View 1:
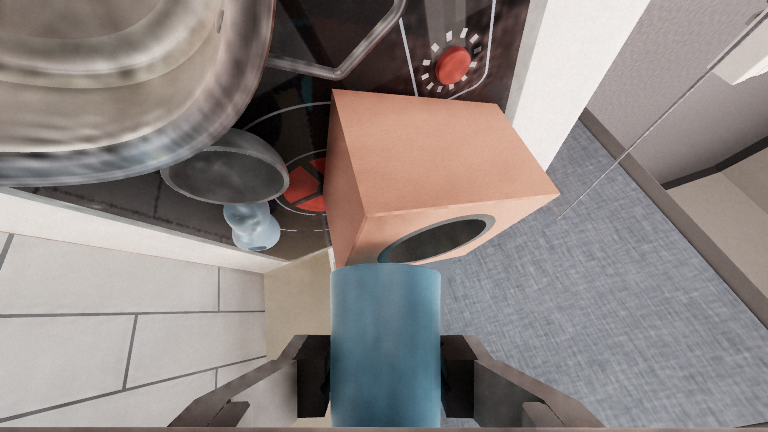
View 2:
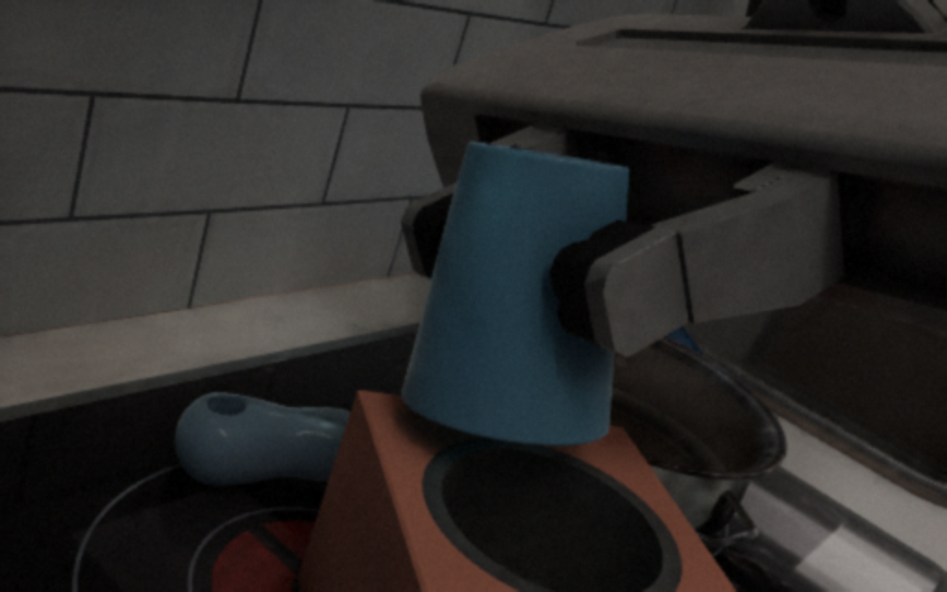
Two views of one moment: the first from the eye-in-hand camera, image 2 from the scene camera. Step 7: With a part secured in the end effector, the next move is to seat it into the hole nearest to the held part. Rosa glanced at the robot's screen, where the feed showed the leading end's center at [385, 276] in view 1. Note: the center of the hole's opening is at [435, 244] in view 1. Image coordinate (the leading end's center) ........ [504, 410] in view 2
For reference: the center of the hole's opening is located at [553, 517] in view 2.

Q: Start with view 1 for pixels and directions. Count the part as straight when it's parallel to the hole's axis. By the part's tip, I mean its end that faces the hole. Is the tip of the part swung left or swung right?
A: It's swung right.
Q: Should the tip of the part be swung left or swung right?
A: It should be swung left.
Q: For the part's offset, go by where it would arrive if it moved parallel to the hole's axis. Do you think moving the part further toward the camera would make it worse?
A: Yes
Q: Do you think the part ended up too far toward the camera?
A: Yes
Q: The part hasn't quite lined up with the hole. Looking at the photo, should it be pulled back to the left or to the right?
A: It should be pulled back to the right.
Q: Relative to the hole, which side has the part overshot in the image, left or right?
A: Left
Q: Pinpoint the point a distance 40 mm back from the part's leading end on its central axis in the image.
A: [385, 402]
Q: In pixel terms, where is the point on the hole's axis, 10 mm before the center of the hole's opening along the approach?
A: [444, 266]
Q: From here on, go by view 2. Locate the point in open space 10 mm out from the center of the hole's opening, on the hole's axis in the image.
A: [571, 473]
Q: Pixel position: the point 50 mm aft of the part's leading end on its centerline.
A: [546, 165]
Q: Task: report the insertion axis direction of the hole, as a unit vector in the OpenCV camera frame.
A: [-0.31, 0.88, 0.37]
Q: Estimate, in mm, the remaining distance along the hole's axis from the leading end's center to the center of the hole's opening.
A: 8 mm
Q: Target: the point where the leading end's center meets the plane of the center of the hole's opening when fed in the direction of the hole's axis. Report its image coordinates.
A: [492, 441]
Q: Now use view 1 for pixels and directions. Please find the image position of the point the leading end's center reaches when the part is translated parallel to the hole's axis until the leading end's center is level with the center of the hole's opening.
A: [380, 257]
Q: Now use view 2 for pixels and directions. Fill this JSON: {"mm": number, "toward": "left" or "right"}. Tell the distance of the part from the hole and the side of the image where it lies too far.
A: {"mm": 16, "toward": "left"}
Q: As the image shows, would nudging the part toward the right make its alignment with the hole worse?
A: No
